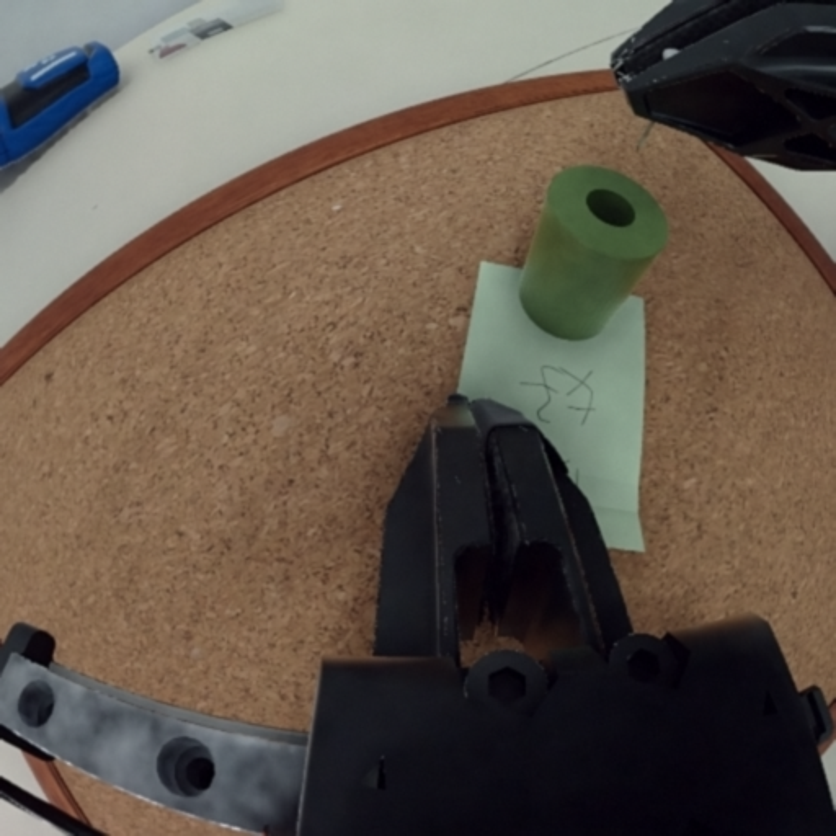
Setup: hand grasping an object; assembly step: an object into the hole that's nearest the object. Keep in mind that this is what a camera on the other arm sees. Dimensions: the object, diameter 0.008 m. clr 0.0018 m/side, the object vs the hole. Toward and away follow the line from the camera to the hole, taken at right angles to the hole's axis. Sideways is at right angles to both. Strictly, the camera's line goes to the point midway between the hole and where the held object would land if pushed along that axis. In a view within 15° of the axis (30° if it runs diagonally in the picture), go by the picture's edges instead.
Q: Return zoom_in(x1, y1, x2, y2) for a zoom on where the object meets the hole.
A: zoom_in(520, 90, 690, 260)
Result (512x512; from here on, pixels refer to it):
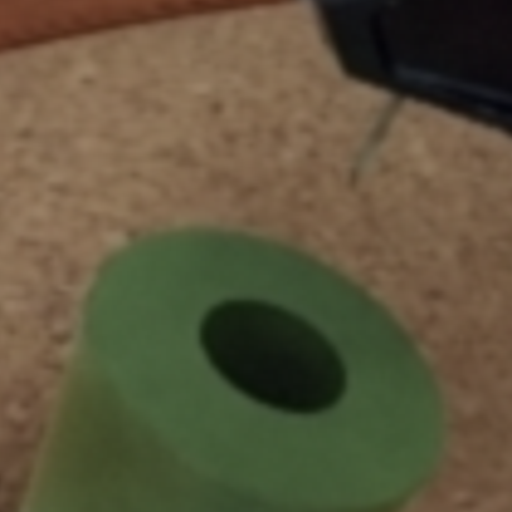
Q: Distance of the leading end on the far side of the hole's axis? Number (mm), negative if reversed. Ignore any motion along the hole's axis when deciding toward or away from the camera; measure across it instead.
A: 1
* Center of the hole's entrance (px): (274, 354)
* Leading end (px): (349, 187)
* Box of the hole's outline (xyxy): [199, 299, 346, 413]
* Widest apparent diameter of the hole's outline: 160 px
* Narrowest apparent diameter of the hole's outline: 96 px
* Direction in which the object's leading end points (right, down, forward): [0.02, 0.19, 0.98]
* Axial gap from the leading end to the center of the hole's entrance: 16 mm
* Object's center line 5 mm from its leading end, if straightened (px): (374, 130)
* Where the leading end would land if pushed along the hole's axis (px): (275, 347)
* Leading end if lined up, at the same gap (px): (348, 193)
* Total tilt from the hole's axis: 5.5 deg
